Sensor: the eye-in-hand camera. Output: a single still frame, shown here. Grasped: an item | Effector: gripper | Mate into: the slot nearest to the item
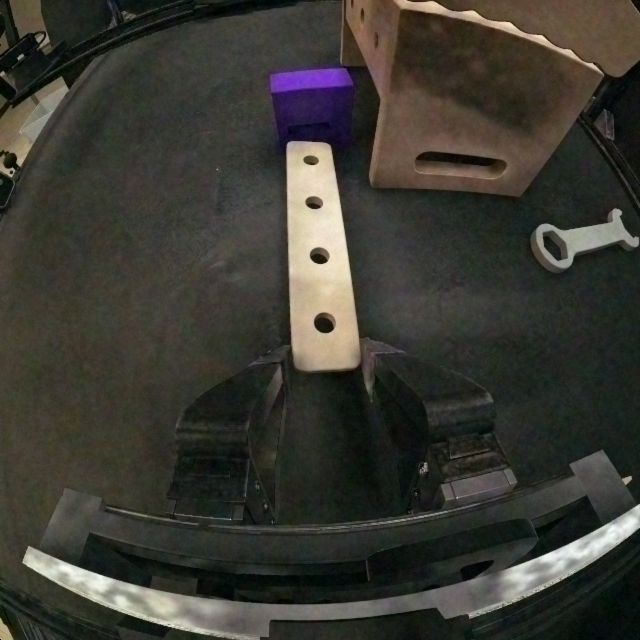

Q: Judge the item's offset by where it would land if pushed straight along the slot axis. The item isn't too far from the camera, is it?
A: Yes, it is.
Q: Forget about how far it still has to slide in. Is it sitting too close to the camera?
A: No
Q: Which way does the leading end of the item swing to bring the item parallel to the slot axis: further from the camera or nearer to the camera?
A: nearer
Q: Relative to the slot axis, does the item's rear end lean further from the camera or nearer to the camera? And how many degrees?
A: nearer, 3 degrees
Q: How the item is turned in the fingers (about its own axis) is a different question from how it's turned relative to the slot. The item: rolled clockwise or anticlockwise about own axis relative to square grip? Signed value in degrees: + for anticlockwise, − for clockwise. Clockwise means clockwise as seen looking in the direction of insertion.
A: -8
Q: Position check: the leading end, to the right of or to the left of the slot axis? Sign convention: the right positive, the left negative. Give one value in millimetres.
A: -3.1
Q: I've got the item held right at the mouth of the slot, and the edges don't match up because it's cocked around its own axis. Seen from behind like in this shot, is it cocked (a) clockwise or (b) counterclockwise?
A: a
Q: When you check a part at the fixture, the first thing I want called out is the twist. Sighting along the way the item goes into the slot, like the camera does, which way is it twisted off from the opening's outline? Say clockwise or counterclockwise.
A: clockwise
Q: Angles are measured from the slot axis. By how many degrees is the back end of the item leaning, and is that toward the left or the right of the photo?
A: 3°, toward the left.
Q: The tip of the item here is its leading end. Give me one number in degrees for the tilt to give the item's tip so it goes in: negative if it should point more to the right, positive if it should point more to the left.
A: +3°
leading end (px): (308, 144)
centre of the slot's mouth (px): (309, 127)
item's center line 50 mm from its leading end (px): (312, 194)
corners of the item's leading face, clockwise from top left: (288, 140), (328, 141), (326, 148), (288, 147)
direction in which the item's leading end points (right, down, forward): [-0.07, -0.93, 0.35]
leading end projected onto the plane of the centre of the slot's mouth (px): (305, 131)
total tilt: 5 degrees
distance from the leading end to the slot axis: 4.1 mm
